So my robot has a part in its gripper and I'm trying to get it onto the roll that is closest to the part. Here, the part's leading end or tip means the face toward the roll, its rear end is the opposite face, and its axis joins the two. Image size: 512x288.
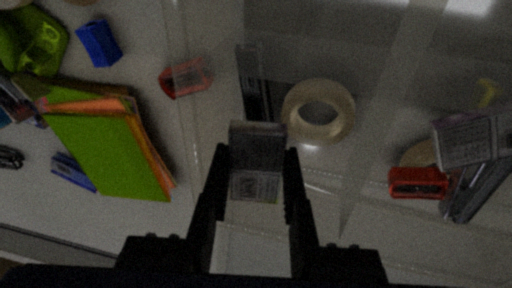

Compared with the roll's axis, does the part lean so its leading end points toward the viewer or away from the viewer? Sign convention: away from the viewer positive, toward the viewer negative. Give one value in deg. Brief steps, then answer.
If it were straight, the part would be seen about 47° from end-on
It's seen about 43° from end-on
Its rear end leans 47 - 43 = 4° toward the viewer, so its leading end points away from the viewer
So: 4
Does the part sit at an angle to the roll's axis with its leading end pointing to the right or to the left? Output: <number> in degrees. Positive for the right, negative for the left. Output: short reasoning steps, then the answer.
Leading end at [256, 158]
10 mm back along its center line: [255, 171]
If it were straight, that would be at [252, 171]
The difference has a component of 2.8 px to the right
At about 1.86 px/mm, that's 2.8 / 1.86 = 1.5 mm
Its rear end leans asin(1.5 / 10) = 9° that way, so its leading end points to the left
So: -9
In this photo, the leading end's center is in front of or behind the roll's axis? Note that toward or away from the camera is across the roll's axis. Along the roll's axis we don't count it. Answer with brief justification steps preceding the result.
Leading end at [256, 158], roll at [316, 120]
Gap along the axis ≈ 41.5 mm
Pushed straight on, it lands at [270, 114]
Its miss has a component of 3.8 px away from the viewer
Scale that way ≈ 1.22 px/mm
Offset = 3.8 / 1.22 = 3.1 mm
So: behind
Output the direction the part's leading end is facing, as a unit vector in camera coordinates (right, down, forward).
[0.07, -0.64, 0.77]
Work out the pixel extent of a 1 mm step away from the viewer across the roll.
1.2
